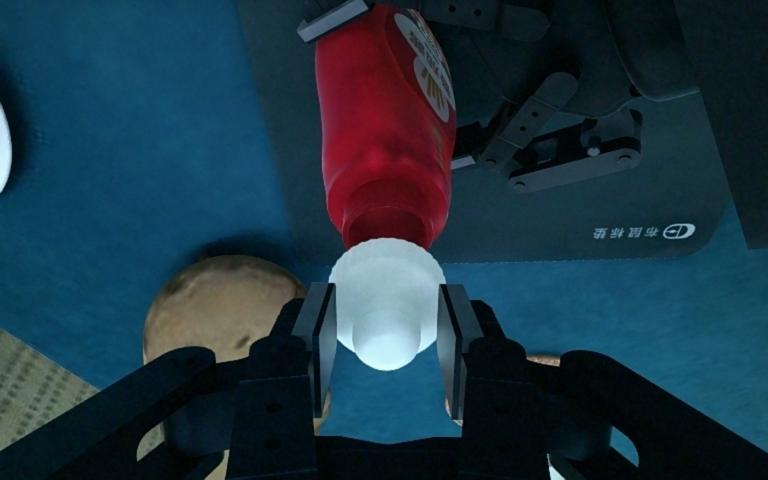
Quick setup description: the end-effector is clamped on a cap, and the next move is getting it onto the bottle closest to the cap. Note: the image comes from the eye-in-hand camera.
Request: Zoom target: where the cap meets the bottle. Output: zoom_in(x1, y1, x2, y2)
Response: zoom_in(250, 170, 520, 440)
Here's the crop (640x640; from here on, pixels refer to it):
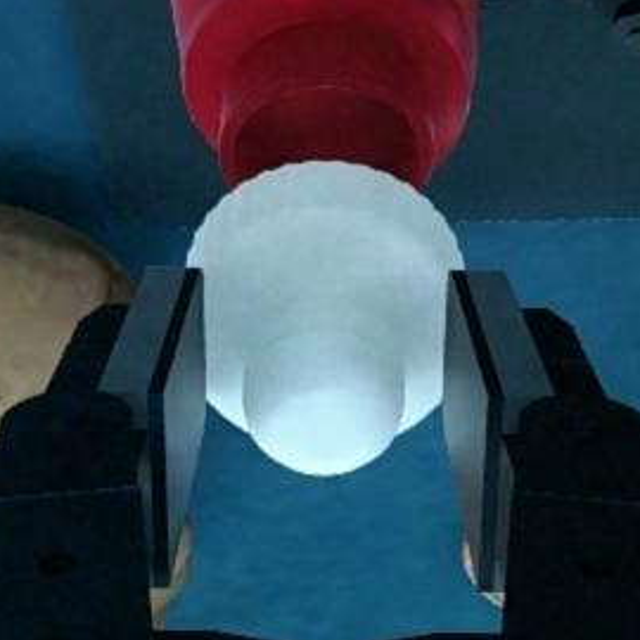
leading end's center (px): [324, 284]
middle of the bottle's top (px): [326, 159]
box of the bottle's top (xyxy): [218, 77, 435, 232]
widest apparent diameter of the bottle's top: 217 px
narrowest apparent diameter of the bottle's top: 156 px
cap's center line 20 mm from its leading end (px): [323, 369]
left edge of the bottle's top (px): [217, 158]
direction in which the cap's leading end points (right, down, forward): [0.01, -0.44, 0.90]
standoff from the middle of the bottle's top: 12.2 mm
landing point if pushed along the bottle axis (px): [325, 220]
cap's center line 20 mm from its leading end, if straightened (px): [323, 405]
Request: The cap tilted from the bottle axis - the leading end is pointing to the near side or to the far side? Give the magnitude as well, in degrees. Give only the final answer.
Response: 18° to the far side
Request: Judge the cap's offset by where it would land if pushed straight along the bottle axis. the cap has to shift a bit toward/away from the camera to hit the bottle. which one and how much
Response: toward, 12.3 mm
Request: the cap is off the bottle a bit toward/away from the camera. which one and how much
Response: away, 12.3 mm
